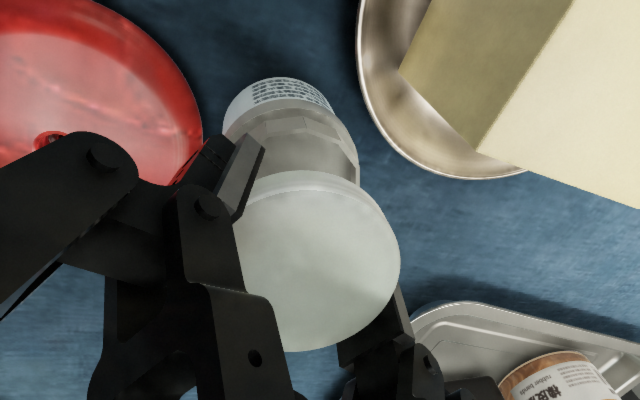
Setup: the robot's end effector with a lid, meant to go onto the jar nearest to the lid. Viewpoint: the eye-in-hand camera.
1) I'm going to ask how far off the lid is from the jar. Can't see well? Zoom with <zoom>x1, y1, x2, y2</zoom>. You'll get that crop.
<zoom>130, 50, 460, 380</zoom>
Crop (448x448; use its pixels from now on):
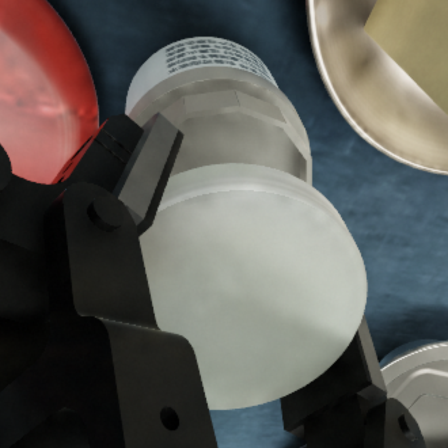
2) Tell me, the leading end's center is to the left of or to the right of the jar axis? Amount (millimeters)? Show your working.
Leading end at (228, 279), jar at (222, 192)
Gap along the axis ≈ 28.4 mm
Pushed straight on, it lands at (212, 201)
Its miss has a component of 11.3 px to the left
Scale that way ≈ 4.09 px/mm
Offset = 11.3 / 4.09 = 2.8 mm
So: 2.8 mm left
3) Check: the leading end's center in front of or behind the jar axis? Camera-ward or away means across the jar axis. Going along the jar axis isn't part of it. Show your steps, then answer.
Leading end at (228, 279), jar at (222, 192)
Gap along the axis ≈ 28.4 mm
Pushed straight on, it lands at (212, 201)
Its miss has a component of 6.7 px away from the viewer
Scale that way ≈ 3.35 px/mm
Offset = 6.7 / 3.35 = 2.0 mm
So: Behind
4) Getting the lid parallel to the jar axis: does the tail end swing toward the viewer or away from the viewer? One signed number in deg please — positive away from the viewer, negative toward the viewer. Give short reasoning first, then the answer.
If it were straight, the lid would be seen about 43° from end-on
It's seen about 36° from end-on
Its tail end leans 43 - 36 = 7° toward the viewer, so its leading end points away from the viewer
So: +7
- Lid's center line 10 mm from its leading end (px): (233, 310)
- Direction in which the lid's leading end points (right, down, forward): [-0.14, -0.47, 0.87]
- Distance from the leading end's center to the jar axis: 3.4 mm
